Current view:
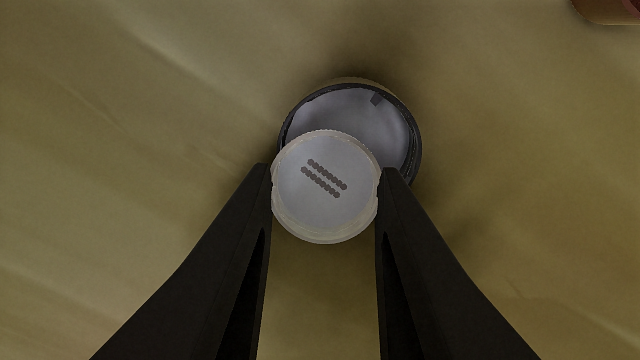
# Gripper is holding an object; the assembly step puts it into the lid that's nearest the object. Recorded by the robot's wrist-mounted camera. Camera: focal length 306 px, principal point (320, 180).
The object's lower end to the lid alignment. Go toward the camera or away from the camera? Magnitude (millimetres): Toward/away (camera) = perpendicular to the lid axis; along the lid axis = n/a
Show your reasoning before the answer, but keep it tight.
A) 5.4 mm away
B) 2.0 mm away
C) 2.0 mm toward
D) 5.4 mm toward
Leading end at (325, 181), lid at (348, 157)
Gap along the axis ≈ 4.5 mm
Pushed straight in, it lands at (325, 174)
Its miss has a component of 16.3 px away from the camera
Scale that way ≈ 3.03 px/mm
Offset = 16.3 / 3.03 = 5.4 mm
Final answer: D
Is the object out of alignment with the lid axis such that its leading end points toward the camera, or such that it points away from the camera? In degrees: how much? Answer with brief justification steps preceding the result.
If it were straight, the object would be seen about 26° from end-on
It's seen about 12° from end-on
Its back end leans 26 - 12 = 14° toward the camera, so its leading end points away from the camera
Final answer: away, 14°
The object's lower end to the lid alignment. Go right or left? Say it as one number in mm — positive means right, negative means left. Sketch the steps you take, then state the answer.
Leading end at (325, 181), lid at (348, 157)
Gap along the axis ≈ 4.5 mm
Pushed straight in, it lands at (325, 174)
Its miss has a component of 22.9 px left
Scale that way ≈ 3.31 px/mm
Offset = 22.9 / 3.31 = 6.9 mm
Final answer: 6.9
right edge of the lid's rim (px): (418, 156)
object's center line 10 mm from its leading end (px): (324, 188)
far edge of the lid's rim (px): (347, 216)
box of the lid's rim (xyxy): [279, 87, 418, 215]
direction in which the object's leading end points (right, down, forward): [0.02, -0.20, 0.98]
